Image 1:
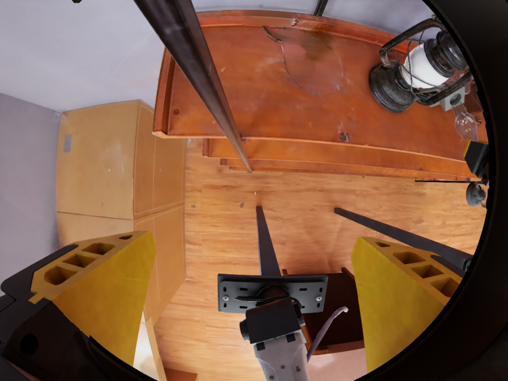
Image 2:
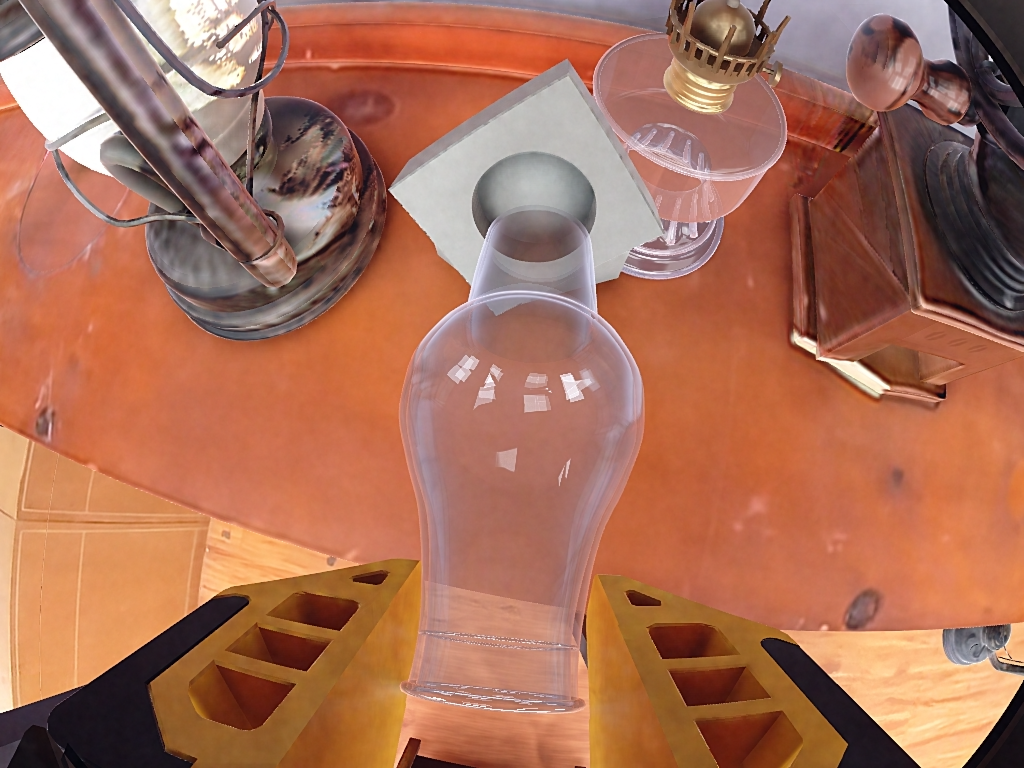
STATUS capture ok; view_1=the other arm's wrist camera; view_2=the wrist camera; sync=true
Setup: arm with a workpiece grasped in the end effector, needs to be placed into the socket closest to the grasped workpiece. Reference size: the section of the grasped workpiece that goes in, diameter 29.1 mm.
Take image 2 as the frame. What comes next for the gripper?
Swing the workpiece's rear end 14° closer to the camera, pivoting on its leading end. Shift the workpiece 2.0 mm left and 6.7 mm closer to the camera. Then guide it straight in.
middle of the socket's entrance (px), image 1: [455, 99]
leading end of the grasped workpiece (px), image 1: [456, 104]
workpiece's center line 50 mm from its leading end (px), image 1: [465, 125]
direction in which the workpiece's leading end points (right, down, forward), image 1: [-0.06, -0.96, 0.28]
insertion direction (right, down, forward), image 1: [-0.05, -0.86, 0.50]
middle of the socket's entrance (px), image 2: [533, 209]
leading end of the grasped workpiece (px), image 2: [538, 245]
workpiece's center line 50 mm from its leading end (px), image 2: [522, 416]
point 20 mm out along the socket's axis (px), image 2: [530, 246]
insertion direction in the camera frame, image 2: [0.08, -0.70, 0.71]
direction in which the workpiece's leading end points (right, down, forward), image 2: [0.09, -0.85, 0.52]
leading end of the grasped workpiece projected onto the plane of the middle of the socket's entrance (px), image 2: [539, 232]
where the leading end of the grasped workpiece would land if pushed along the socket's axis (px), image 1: [454, 101]

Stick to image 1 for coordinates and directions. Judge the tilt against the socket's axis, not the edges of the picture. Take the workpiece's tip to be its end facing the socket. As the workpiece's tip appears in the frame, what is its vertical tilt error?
Tip tilted up
